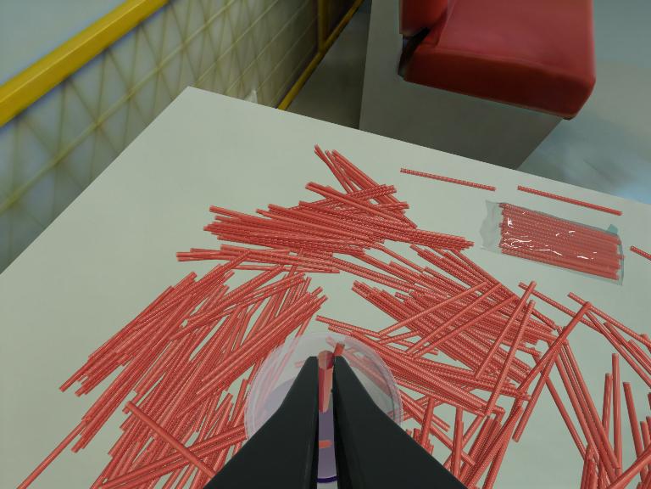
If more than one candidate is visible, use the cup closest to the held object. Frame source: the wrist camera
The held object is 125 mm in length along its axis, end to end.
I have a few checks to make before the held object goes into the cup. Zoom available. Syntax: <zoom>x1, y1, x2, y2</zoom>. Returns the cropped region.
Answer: <zoom>210, 249, 450, 489</zoom>
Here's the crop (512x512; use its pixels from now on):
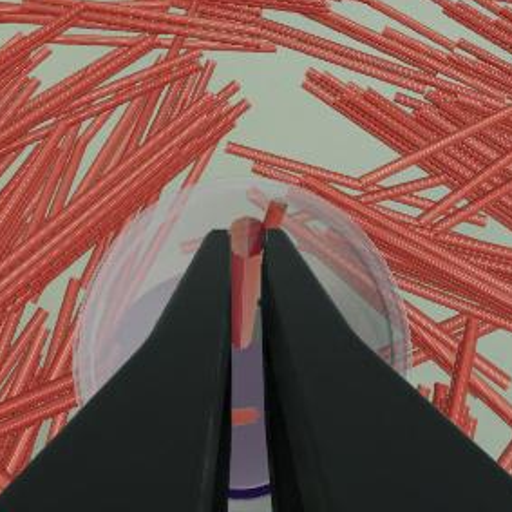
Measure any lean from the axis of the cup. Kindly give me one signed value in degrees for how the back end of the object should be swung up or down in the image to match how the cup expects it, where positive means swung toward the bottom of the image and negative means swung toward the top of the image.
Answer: -3°
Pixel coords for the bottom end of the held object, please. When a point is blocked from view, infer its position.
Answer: [241, 338]
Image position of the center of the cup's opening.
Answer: [243, 338]
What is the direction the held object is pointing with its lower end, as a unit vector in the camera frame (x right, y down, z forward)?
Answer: [-0.01, 0.50, 0.87]
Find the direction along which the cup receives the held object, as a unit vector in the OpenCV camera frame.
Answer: [-0.01, 0.55, 0.84]
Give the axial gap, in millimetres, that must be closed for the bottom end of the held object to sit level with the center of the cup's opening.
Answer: Hard to tell when looking along the axis: roughly 0 to 19 mm. A look from the side would settle it.
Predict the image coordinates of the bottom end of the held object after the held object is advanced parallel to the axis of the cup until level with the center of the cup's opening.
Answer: [241, 339]
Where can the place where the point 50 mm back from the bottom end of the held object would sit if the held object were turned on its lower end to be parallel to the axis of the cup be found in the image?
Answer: [242, 298]
